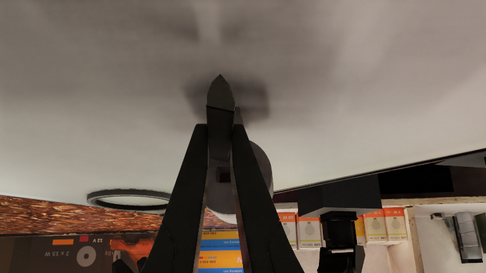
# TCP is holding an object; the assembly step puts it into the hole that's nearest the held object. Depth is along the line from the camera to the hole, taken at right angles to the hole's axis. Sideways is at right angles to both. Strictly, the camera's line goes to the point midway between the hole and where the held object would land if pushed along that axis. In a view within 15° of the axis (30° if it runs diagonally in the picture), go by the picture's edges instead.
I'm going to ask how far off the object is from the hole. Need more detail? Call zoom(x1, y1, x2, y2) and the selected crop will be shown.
zoom(160, 120, 260, 220)
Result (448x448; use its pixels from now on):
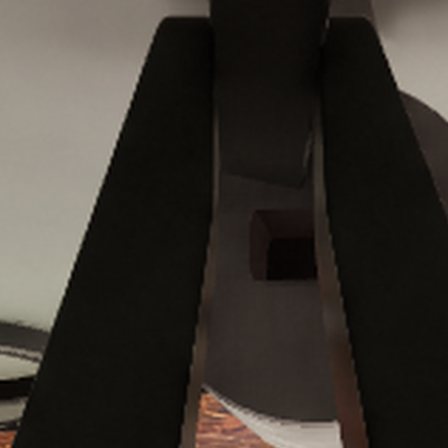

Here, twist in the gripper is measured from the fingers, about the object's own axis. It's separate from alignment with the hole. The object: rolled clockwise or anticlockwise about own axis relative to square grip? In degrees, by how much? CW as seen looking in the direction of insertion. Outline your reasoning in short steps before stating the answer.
Across its leading end, its midline runs from [219, 165] to [304, 183]
Square in the fingers, that would run from [218, 174] to [305, 173]
So it's rolled about 13° clockwise
Final answer: clockwise, 13 degrees

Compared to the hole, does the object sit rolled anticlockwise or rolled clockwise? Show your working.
Across its leading end, its midline runs from [219, 165] to [304, 183]
Matched to the hole, that would run from [218, 173] to [305, 174]
So it's rolled about 12° clockwise
Final answer: clockwise

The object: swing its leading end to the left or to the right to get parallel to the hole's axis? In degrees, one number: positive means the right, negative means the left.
7

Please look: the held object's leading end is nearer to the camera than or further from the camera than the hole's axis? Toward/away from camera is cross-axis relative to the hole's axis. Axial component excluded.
further

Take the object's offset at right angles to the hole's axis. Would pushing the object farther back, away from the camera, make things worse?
Yes

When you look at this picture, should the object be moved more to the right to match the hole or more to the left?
right

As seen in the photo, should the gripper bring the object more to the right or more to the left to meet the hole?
It should bring it more to the right.

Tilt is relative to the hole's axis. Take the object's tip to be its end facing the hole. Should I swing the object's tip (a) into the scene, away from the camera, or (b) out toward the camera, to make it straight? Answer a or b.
b

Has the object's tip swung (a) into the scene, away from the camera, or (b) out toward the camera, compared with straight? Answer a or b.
a

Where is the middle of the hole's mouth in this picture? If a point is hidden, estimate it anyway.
[320, 243]

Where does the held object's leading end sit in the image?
[262, 174]

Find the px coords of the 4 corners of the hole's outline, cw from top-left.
[250, 210], [390, 205], [391, 277], [248, 281]

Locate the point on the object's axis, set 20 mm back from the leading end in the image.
[264, 117]

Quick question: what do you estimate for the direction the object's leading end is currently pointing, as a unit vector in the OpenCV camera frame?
[-0.07, 0.30, 0.95]

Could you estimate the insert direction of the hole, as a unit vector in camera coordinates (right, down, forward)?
[0.10, 0.34, 0.93]

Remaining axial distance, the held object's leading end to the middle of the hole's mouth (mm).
4.9 mm

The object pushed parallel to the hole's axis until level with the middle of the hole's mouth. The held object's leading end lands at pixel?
[269, 188]
